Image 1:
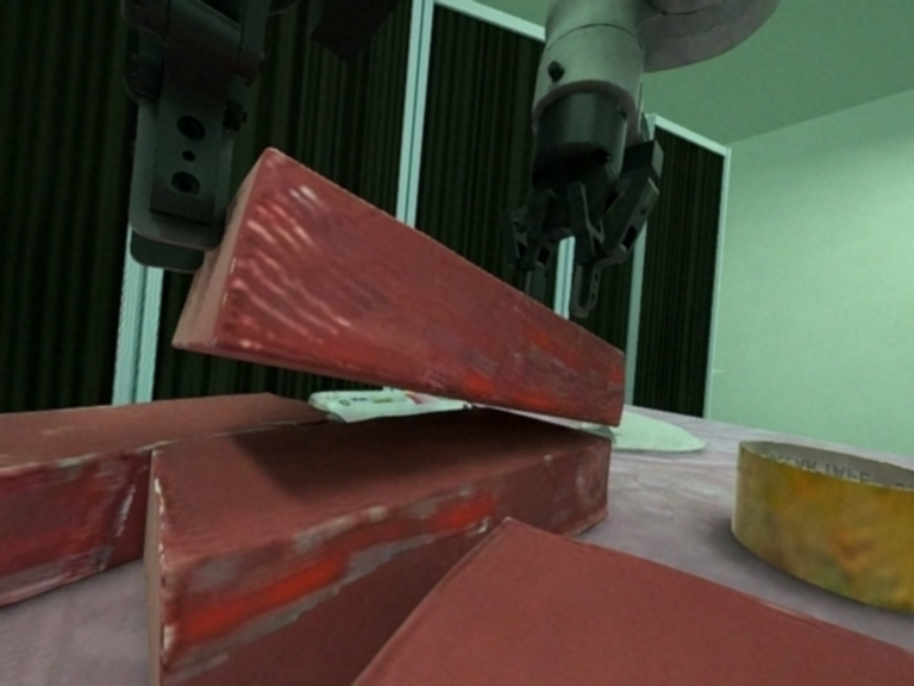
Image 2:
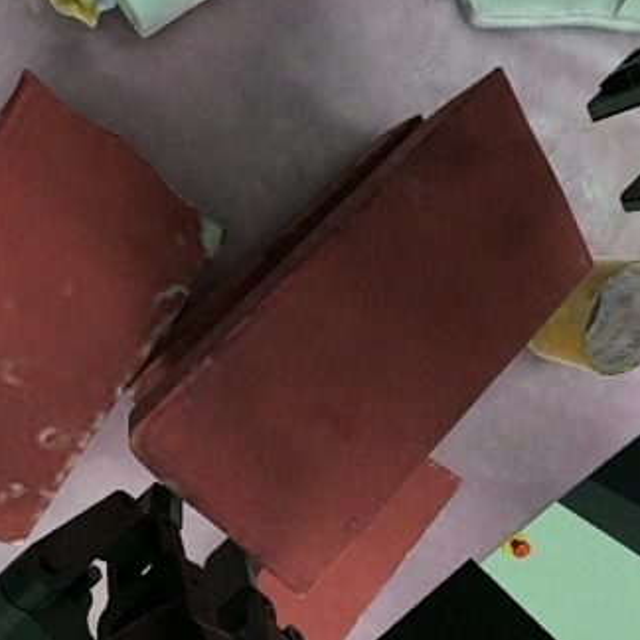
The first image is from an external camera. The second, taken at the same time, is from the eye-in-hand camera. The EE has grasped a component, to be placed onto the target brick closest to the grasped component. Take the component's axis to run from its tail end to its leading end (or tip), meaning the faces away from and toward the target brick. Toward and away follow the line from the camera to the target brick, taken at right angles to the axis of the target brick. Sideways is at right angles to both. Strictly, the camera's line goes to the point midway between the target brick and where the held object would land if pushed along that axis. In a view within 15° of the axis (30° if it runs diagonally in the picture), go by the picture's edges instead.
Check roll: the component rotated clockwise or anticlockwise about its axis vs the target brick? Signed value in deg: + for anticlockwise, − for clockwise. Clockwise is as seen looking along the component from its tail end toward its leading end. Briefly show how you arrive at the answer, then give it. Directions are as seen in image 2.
Across its leading end, its midline runs from x=201, y=488 to x=477, y=200
Matched to the target brick, that would run from x=199, y=486 to x=478, y=202
So it's rolled about 1° anticlockwise
Final answer: 1

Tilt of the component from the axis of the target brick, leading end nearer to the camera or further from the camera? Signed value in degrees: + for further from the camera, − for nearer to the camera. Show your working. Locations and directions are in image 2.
Leading end at x=347, y=336
50 mm back along its center line: x=399, y=338
If it were straight, that would be at x=389, y=356
The difference has a component of 1.4 px further from the camera
At about 1.82 px/mm, that's 1.4 / 1.82 = 0.8 mm
Its tail end leans asin(0.8 / 50) = 1° that way, so its leading end points nearer to the camera
Final answer: -1

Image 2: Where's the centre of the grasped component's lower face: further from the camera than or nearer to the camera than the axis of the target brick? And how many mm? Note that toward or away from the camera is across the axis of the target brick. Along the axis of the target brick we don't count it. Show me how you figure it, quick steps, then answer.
Image 2: leading end at x=347, y=336, target brick at x=323, y=326
Image 1: leading end at x=438, y=395, target brick at x=425, y=437
Let g be the gap along the axis, d the offset away from image 2's camera, and s the offset downward in image 2
s ≈ -1.5 mm
In image 2 it looks 14.9 mm out along the axis: 0.38 g + 0.92 d + 0.01 s = 14.9
In image 1 it looks 24.0 mm out along the axis: 0.96 g - 0.13 d - 0.24 s = 24.0
Solving: g = 25.4 mm, d = 5.7 mm
Final answer: 5.7 mm further

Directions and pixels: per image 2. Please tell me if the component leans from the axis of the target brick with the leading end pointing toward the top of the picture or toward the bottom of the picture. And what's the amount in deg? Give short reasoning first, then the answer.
Leading end at x=347, y=336
50 mm back along its center line: x=399, y=338
If it were straight, that would be at x=389, y=356
The difference has a component of 21.4 px toward the top of the picture
At about 2.17 px/mm, that's 21.4 / 2.17 = 9.9 mm
Its tail end leans asin(9.9 / 50) = 11° that way, so its leading end points toward the bottom of the picture
Final answer: 11° down
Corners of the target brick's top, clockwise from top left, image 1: x=151, y=438, x=488, y=405, x=615, y=437, x=162, y=575
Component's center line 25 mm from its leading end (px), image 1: x=446, y=353
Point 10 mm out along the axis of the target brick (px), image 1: x=427, y=420
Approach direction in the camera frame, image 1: [-0.08, 1.00, 0.00]
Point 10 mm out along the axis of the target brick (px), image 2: x=329, y=329
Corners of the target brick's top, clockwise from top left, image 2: x=113, y=386, x=423, y=107, x=505, y=274, x=243, y=502
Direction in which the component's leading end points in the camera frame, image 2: [-0.34, -0.17, 0.93]
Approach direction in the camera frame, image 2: [-0.24, -0.34, 0.91]
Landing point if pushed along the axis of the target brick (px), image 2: x=331, y=328
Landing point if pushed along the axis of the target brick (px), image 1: x=435, y=439
